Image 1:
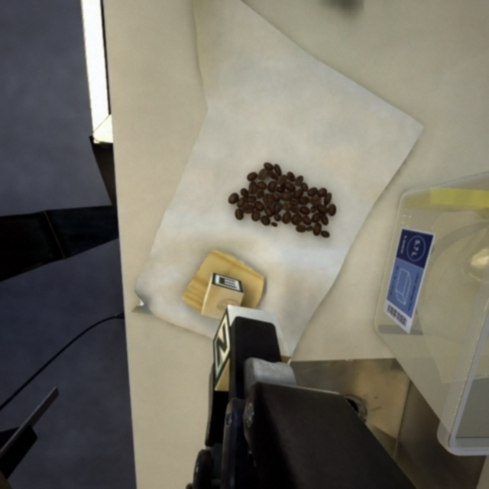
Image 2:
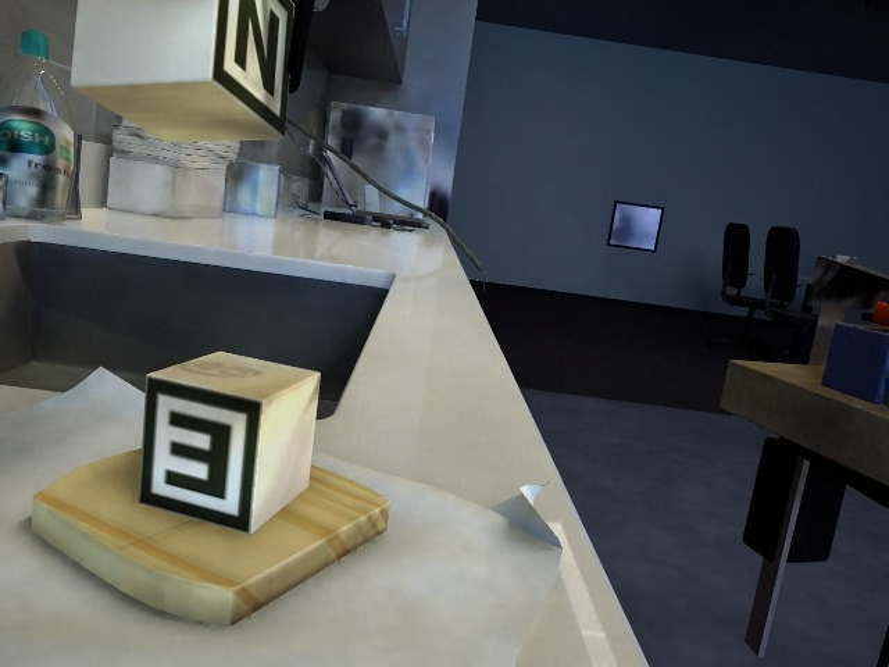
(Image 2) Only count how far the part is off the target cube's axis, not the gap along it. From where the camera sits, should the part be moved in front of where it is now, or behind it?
behind
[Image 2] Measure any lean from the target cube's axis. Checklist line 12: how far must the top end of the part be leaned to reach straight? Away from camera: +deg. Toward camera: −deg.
-16°
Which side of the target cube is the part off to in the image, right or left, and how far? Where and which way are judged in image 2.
Left, 15.0 mm
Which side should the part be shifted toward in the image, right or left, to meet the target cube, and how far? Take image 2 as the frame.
Right, 15.0 mm
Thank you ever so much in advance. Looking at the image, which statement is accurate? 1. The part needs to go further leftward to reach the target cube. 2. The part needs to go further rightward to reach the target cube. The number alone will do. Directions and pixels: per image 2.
2
